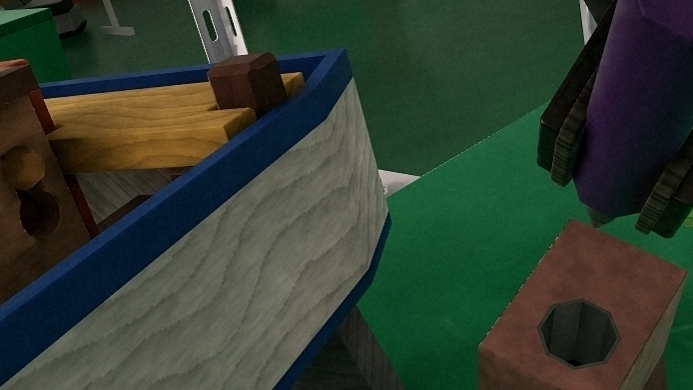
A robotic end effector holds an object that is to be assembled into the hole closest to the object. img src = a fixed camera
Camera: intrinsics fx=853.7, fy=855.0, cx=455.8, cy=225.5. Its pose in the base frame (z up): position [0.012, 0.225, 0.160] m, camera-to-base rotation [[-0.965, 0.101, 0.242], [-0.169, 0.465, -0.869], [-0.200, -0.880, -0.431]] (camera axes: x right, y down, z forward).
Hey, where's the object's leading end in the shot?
(596, 223)

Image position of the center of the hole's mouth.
(578, 333)

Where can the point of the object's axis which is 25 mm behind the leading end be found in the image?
(626, 152)

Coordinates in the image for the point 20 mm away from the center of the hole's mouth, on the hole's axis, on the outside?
(589, 266)

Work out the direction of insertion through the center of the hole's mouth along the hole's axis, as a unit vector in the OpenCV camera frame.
[0.03, 0.63, 0.78]

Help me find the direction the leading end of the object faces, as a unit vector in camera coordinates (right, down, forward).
[0.01, 0.34, 0.94]

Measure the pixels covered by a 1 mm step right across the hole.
5.7

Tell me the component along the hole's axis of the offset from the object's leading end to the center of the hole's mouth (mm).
31

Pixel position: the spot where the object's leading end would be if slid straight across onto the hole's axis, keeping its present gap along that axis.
(596, 221)

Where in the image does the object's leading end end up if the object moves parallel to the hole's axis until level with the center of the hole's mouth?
(578, 335)

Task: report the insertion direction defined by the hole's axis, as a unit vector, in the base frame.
[0.22, -0.39, -0.89]

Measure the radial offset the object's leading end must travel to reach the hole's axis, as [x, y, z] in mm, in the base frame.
[0.0, -0.4, 0.2]

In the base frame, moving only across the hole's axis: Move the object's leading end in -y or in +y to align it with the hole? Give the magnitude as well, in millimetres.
0 mm

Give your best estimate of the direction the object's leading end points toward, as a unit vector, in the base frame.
[0.25, -0.66, -0.71]

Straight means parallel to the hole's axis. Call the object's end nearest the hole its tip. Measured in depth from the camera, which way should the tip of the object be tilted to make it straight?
Toward the camera

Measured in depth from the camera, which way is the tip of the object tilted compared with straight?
Away from the camera

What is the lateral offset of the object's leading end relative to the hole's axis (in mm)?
0
